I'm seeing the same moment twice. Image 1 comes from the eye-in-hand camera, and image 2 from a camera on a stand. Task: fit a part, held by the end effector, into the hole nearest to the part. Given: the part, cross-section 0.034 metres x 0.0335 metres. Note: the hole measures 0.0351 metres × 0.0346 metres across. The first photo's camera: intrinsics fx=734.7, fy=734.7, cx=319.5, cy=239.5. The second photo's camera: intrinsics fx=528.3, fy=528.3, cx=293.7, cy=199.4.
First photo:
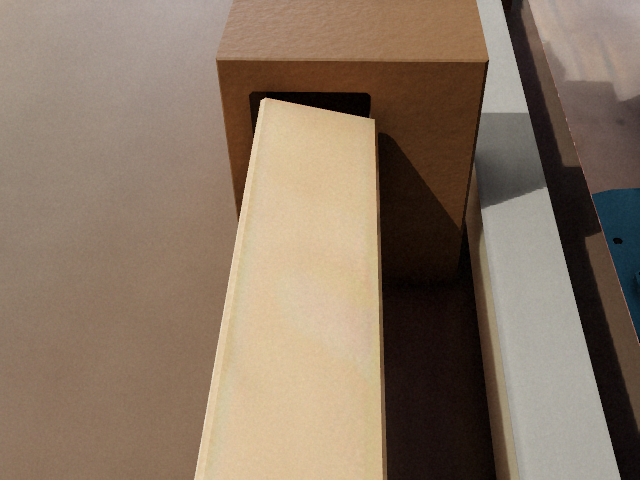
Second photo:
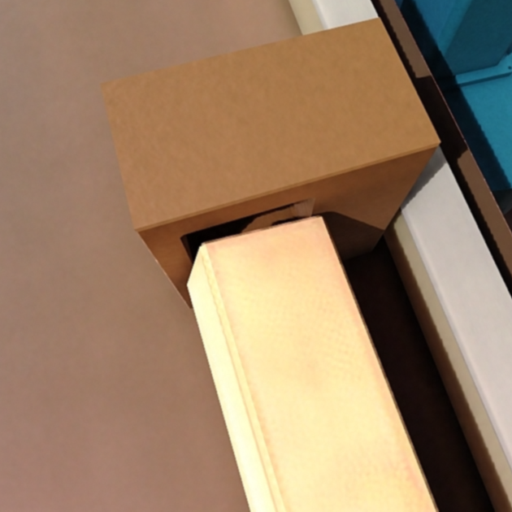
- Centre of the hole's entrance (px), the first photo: (311, 143)
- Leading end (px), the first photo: (308, 153)
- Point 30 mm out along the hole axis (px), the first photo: (304, 209)
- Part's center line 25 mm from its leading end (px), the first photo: (304, 210)
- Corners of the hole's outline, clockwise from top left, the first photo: (248, 91), (371, 92), (368, 189), (258, 187)
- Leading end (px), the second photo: (251, 250)
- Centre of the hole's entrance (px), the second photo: (250, 238)
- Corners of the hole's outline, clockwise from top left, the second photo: (179, 236), (315, 196), (305, 240), (196, 273)
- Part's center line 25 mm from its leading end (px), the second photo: (280, 338)
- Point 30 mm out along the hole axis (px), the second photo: (284, 345)
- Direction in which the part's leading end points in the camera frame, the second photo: [-0.33, -0.88, 0.33]
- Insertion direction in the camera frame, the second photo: [-0.32, -0.88, 0.35]
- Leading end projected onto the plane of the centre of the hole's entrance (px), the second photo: (248, 241)
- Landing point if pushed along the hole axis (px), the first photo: (309, 148)
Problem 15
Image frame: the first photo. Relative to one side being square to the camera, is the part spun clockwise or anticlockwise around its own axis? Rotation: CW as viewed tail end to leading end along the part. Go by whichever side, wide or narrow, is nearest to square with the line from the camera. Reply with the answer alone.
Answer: Clockwise
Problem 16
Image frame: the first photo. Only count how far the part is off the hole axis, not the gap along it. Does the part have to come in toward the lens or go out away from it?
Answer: in
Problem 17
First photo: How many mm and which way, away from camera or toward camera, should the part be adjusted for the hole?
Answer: 2.1 mm toward the camera.
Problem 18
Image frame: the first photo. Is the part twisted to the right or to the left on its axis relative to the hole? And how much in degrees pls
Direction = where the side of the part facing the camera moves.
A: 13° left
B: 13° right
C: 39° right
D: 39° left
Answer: B
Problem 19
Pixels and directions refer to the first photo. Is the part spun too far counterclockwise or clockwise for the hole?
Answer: Clockwise
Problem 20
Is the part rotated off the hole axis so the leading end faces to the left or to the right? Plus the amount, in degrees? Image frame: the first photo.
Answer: 1° left
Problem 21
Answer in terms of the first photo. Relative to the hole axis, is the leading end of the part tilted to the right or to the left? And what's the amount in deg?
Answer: 1° left
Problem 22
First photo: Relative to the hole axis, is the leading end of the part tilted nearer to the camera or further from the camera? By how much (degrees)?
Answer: 1° nearer
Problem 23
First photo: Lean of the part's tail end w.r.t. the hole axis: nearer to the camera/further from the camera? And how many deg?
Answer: 1° further
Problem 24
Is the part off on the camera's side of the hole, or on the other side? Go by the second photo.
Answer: the other side
